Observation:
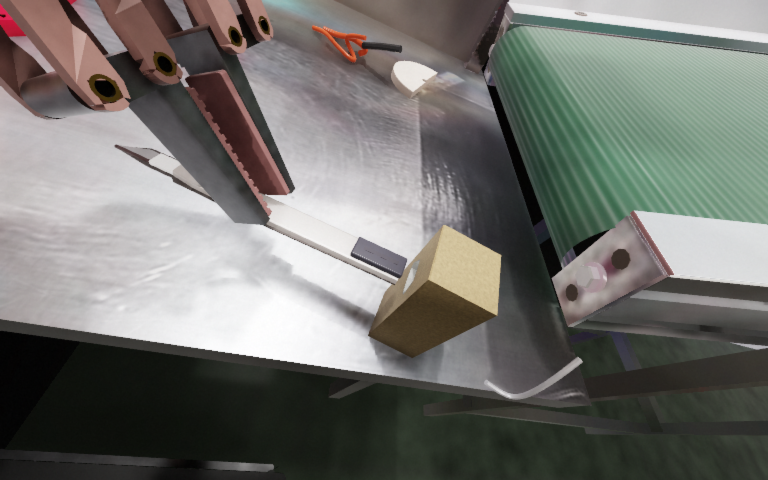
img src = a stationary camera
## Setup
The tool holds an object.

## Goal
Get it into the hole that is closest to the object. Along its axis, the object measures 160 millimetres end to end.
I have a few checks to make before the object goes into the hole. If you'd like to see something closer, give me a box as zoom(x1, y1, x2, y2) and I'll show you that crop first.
zoom(260, 190, 430, 360)
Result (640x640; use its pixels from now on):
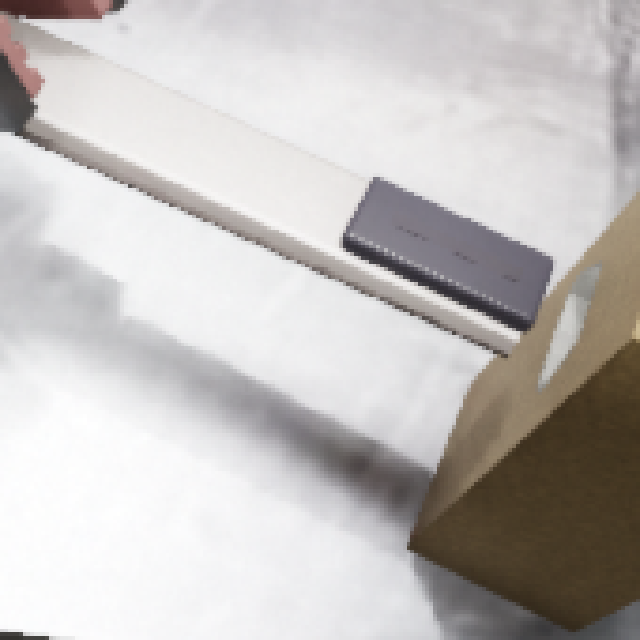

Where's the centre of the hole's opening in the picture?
[571, 319]

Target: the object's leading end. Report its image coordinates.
[537, 304]

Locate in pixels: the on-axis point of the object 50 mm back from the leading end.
[207, 151]

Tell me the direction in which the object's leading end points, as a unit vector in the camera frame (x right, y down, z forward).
[0.91, 0.42, 0.02]

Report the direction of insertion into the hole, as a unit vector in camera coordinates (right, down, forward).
[0.88, 0.47, 0.07]

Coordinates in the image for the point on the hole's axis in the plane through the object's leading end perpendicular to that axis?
[538, 302]

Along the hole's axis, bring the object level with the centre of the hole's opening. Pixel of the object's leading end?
[570, 321]

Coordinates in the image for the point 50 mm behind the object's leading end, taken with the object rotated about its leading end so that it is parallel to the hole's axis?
[211, 134]

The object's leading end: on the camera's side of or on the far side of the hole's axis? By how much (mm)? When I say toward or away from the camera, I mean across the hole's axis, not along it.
Can't tell exactly from this view: probably between 4 mm to the camera's side and 7 mm to the far side. I'd look again from closer, or from another side.

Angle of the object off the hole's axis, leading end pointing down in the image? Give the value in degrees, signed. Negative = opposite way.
-3

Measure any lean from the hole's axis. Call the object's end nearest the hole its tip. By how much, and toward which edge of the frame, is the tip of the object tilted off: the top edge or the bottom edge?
3° toward the top edge

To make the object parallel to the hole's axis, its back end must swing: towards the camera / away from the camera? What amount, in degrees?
towards, 3 degrees

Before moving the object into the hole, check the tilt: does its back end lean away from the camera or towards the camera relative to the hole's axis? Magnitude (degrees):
away, 3 degrees
